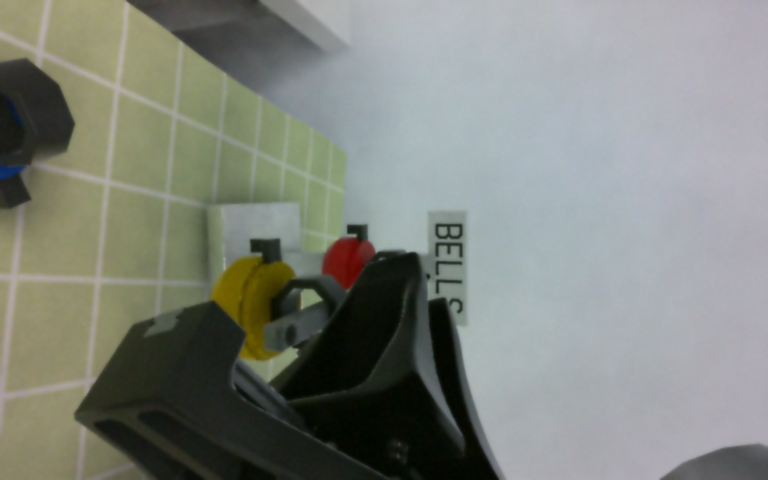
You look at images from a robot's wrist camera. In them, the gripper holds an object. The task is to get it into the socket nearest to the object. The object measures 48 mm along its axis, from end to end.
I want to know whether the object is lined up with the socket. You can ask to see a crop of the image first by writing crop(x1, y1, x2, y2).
crop(240, 300, 340, 400)
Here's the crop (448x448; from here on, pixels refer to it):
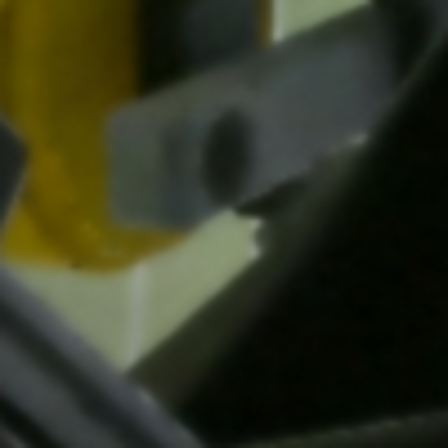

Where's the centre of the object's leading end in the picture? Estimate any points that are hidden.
[258, 243]

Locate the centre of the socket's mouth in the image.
[227, 155]

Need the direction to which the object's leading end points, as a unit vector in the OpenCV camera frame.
[-0.88, 0.44, 0.20]

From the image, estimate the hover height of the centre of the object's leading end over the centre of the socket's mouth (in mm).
2

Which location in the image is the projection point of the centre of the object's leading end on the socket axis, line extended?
[248, 157]

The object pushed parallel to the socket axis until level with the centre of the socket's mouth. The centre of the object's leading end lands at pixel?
[237, 241]

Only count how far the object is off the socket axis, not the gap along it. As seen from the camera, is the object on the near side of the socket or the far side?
far

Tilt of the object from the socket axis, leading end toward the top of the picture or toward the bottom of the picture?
Down

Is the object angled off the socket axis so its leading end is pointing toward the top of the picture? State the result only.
No

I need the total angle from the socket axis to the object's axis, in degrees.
28
